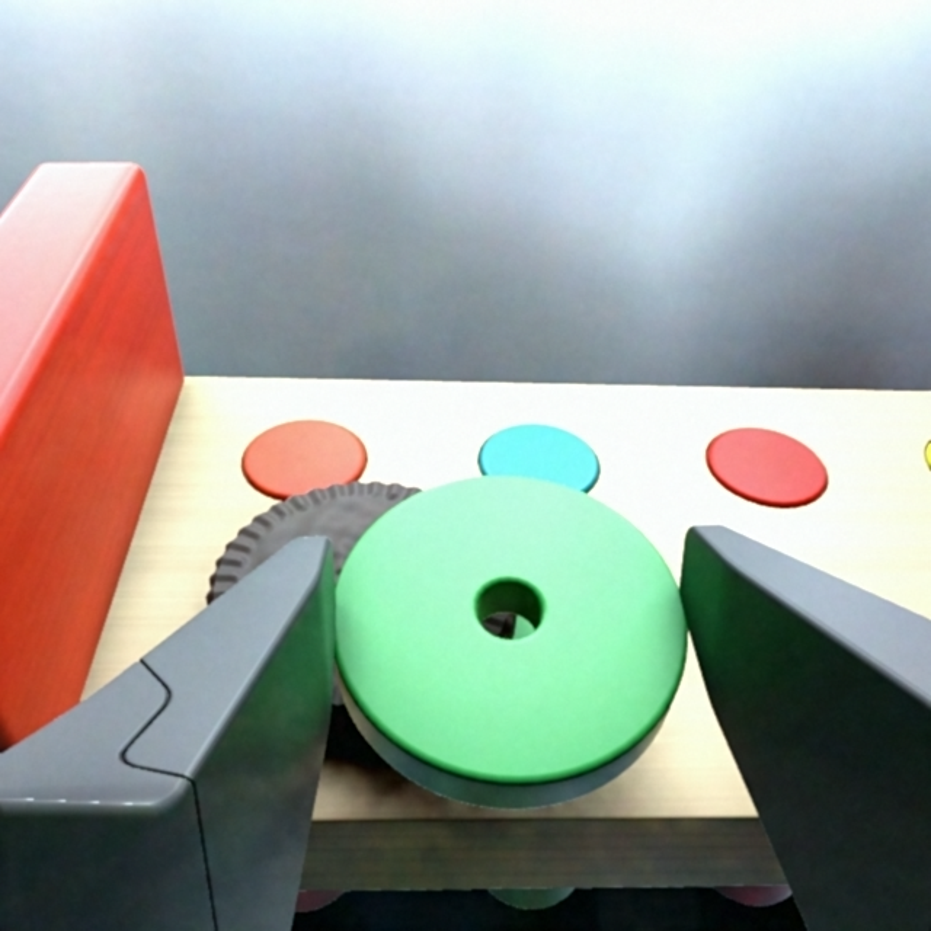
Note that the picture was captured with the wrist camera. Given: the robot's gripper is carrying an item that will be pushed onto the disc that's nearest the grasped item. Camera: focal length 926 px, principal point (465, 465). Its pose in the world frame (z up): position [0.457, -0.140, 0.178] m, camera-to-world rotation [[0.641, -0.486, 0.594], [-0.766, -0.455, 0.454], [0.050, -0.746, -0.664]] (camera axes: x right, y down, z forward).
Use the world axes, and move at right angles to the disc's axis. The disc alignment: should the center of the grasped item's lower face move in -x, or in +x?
+x

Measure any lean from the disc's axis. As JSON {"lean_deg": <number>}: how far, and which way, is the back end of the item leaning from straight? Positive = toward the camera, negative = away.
{"lean_deg": 7}

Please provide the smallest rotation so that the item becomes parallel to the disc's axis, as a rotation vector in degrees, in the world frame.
[-4, 6, 0]

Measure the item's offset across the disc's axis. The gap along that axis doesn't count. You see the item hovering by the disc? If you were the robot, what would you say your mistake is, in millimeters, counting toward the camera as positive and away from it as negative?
+17.1 mm

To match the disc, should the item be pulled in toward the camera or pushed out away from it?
Pushed out

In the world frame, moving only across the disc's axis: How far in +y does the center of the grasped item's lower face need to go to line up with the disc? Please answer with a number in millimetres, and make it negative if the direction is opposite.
25.9

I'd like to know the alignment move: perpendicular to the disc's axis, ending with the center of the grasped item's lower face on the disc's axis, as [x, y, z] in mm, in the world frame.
[0.6, 25.9, 0.0]

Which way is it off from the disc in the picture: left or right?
Right

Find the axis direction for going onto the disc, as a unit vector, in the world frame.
[0.00, 0.00, -1.00]
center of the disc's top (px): (364, 579)
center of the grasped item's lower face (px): (505, 642)
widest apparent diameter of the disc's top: 308 px
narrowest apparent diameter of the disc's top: 231 px
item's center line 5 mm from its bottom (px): (508, 621)
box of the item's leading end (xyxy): [335, 509, 675, 810]
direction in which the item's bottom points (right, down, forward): [-0.03, 0.66, 0.75]
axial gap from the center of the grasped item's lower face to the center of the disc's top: 8.4 mm
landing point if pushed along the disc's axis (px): (500, 681)
